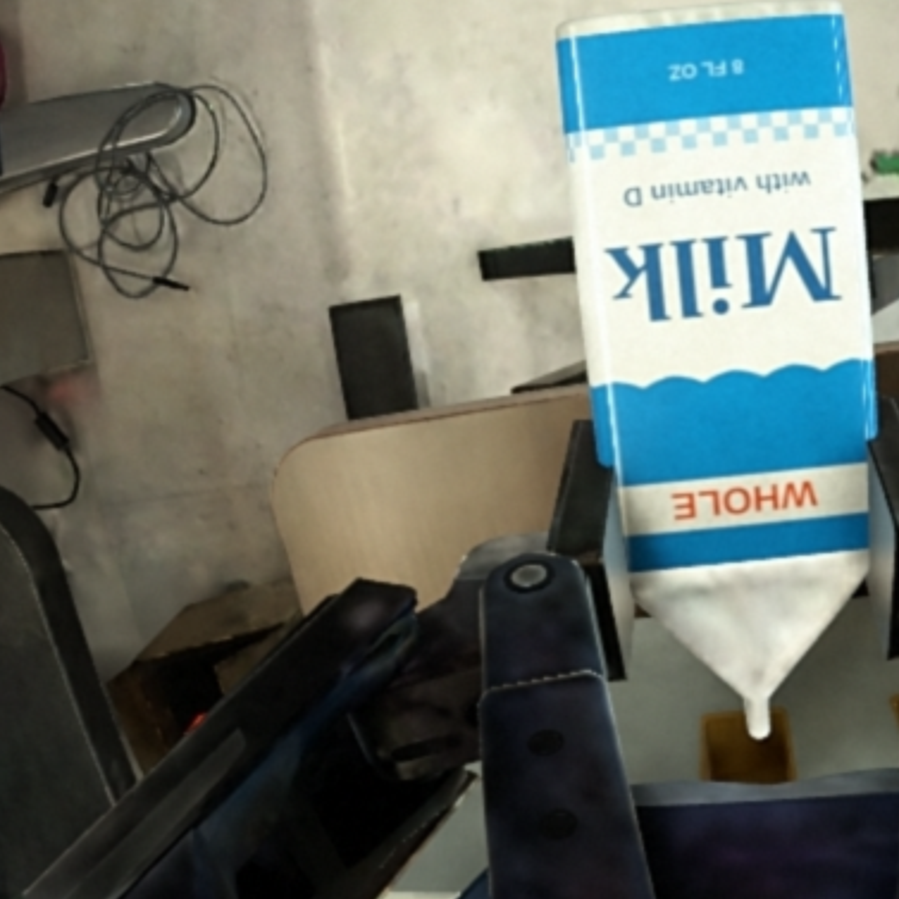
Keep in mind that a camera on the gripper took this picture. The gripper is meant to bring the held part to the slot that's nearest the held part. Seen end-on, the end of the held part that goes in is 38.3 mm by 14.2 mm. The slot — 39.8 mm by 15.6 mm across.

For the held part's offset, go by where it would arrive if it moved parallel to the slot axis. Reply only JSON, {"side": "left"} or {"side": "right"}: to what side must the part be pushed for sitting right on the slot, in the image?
{"side": "left"}
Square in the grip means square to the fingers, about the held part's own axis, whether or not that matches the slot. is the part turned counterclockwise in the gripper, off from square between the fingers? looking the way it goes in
yes
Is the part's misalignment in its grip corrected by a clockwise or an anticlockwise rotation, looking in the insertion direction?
Clockwise
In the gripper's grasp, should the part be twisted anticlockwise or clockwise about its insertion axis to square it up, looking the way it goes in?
Clockwise
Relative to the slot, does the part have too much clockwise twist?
No.
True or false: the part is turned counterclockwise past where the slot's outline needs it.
True
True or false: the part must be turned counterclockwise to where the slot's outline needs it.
False
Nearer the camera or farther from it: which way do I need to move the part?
Farther from it.
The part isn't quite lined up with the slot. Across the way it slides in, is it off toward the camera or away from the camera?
toward
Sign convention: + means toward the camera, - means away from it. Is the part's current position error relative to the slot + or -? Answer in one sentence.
The error is +.
